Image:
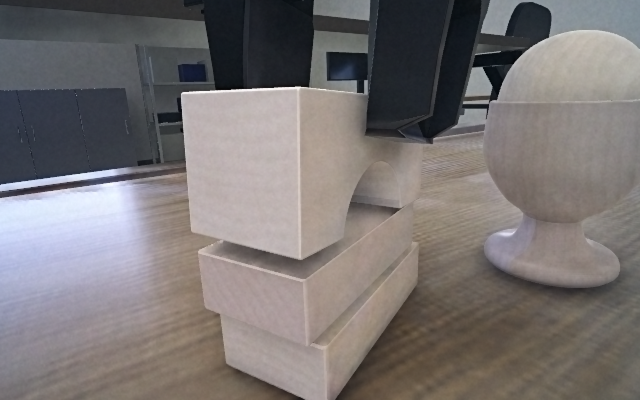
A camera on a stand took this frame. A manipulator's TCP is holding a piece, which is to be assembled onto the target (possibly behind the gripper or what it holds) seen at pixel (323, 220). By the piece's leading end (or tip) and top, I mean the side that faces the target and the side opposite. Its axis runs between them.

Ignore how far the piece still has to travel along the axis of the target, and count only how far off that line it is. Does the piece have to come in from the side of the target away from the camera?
No

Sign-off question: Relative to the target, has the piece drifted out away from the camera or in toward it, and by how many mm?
In toward the camera, 1.5 mm

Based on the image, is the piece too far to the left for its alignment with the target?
No

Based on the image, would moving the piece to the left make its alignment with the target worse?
No

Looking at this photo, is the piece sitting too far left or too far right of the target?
It's sitting too far right.

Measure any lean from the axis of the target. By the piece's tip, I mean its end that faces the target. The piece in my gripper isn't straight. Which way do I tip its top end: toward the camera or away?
Toward the camera.

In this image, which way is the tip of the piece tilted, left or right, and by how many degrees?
Left, 2 degrees

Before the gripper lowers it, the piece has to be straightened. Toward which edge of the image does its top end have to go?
Left
